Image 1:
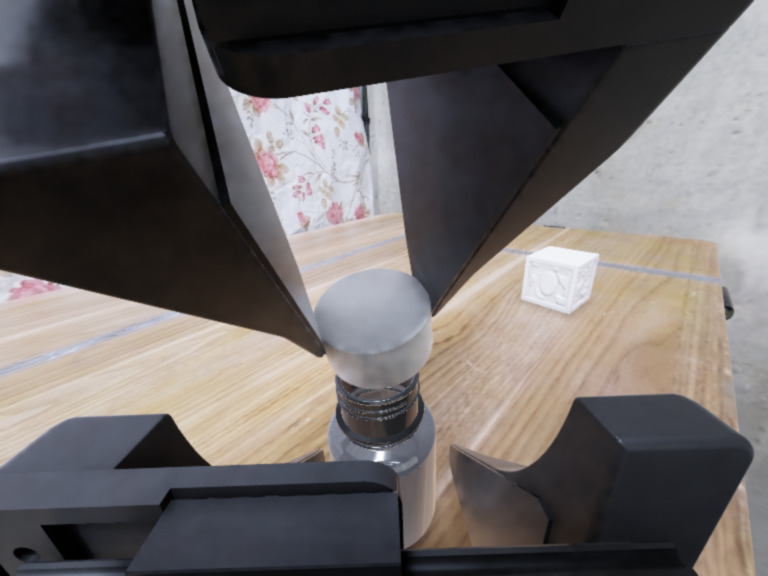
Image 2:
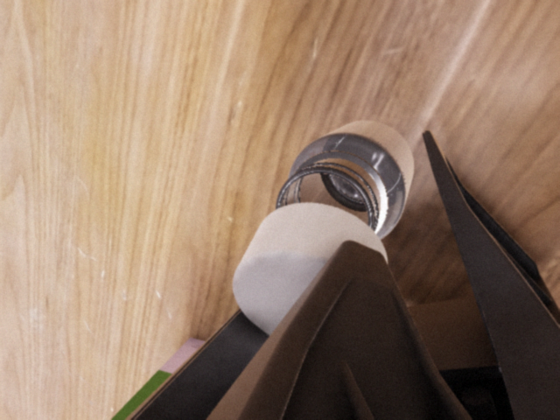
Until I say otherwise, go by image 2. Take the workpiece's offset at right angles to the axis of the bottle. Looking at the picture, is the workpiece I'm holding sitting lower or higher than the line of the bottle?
lower

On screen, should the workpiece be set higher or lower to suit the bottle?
higher

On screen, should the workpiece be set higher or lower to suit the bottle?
higher

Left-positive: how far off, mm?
-4.5 mm

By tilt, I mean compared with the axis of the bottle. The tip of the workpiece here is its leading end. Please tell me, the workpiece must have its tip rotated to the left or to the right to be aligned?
To the right.

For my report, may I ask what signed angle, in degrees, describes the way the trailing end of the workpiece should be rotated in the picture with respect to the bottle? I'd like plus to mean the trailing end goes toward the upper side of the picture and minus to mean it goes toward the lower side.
+18°

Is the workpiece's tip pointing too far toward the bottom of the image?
No

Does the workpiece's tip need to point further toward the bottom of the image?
Yes
